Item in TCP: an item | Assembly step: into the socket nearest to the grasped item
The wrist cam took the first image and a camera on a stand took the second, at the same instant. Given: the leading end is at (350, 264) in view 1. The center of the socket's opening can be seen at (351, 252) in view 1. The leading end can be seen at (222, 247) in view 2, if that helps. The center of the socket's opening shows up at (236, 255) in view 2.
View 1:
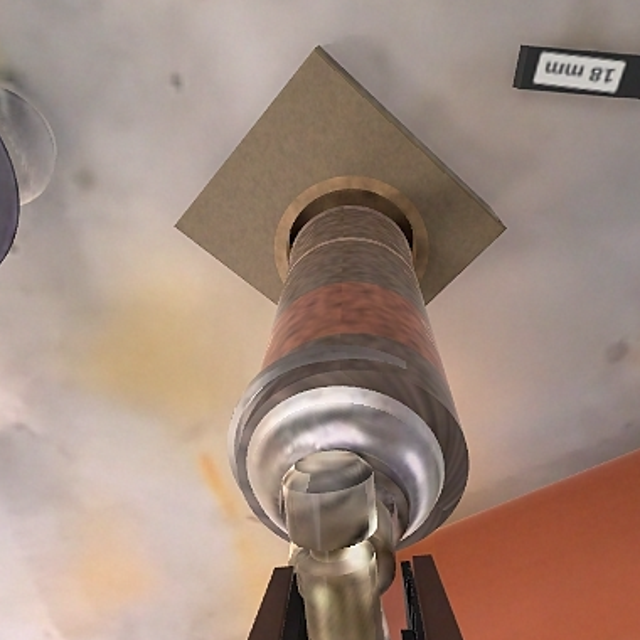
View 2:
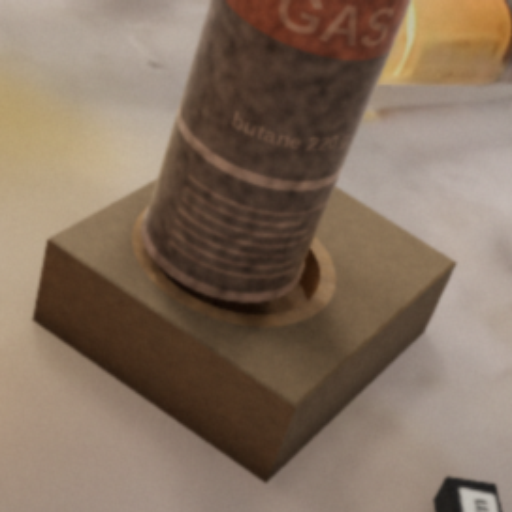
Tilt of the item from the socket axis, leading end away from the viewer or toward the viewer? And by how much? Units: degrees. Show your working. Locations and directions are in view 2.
If it were straight, the item would be seen about 54° from end-on
It's seen about 54° from end-on
Its back end leans 54 - 54 = 0°
Final answer: 0 deg
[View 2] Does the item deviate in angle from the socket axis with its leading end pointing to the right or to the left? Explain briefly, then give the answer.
Leading end at (222, 247)
50 mm back along its center line: (258, 145)
If it were straight, that would be at (254, 144)
The difference has a component of 4.7 px to the right
At about 2.72 px/mm, that's 4.7 / 2.72 = 1.7 mm
Its back end leans asin(1.7 / 50) = 2° that way, so its leading end points to the left
Final answer: Left
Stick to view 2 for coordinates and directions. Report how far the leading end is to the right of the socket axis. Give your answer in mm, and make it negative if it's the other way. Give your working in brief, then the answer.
Leading end at (222, 247), socket at (236, 255)
Gap along the axis ≈ 2.5 mm
Pushed straight in, it lands at (221, 252)
Its miss has a component of 15.2 px to the left
Scale that way ≈ 2.52 px/mm
Offset = 15.2 / 2.52 = 6.0 mm
Final answer: -6.0
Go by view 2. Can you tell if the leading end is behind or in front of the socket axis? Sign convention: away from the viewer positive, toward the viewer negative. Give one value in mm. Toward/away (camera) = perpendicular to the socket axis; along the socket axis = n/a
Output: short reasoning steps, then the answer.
View 2: leading end at (222, 247), socket at (236, 255)
View 1: leading end at (350, 264), socket at (351, 252)
Let g be the gap along the axis, d the offset away from view 2's camera, and s the offset to the right in view 2
s ≈ -6.0 mm
In view 2 it looks 1.1 mm out along the axis: 0.8 g + 0.6 d = 1.1
In view 1 it looks -0.4 mm across the axis (right is positive): -0.96 d + 0.29 s = -0.4
Solving: g = 2.4 mm, d = -1.4 mm
Final answer: -1.4
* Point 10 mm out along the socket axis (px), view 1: (351, 259)
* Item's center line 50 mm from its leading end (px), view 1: (351, 301)
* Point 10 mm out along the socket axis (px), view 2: (242, 235)
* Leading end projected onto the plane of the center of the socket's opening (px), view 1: (350, 263)
